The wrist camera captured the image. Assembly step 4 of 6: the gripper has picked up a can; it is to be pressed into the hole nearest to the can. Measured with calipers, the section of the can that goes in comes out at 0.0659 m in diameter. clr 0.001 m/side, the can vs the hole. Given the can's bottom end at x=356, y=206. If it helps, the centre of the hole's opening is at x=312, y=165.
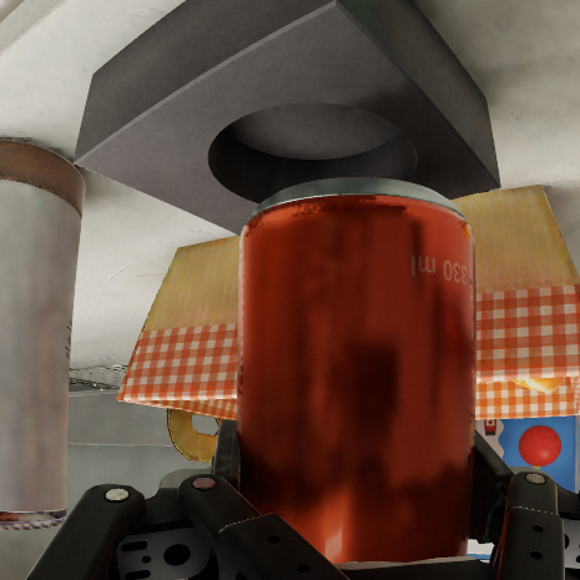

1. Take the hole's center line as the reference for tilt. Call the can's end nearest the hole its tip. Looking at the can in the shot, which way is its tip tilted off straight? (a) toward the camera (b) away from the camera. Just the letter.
a
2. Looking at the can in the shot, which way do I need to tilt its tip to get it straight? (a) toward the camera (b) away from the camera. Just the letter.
b
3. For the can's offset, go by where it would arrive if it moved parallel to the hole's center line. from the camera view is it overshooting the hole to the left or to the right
to the right
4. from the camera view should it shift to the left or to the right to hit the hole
to the left
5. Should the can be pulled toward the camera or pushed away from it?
pushed
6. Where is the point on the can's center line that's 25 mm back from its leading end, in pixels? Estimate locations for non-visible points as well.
x=357, y=292
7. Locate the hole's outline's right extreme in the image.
x=416, y=166
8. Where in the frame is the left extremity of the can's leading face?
x=261, y=207
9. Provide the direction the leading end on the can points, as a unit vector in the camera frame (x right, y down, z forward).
[0.01, -1.00, 0.00]
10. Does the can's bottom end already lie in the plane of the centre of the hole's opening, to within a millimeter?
no
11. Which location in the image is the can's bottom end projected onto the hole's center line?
x=312, y=226
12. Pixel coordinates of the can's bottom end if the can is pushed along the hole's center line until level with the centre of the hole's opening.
x=354, y=142
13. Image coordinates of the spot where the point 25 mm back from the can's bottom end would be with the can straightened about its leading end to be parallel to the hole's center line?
x=358, y=288
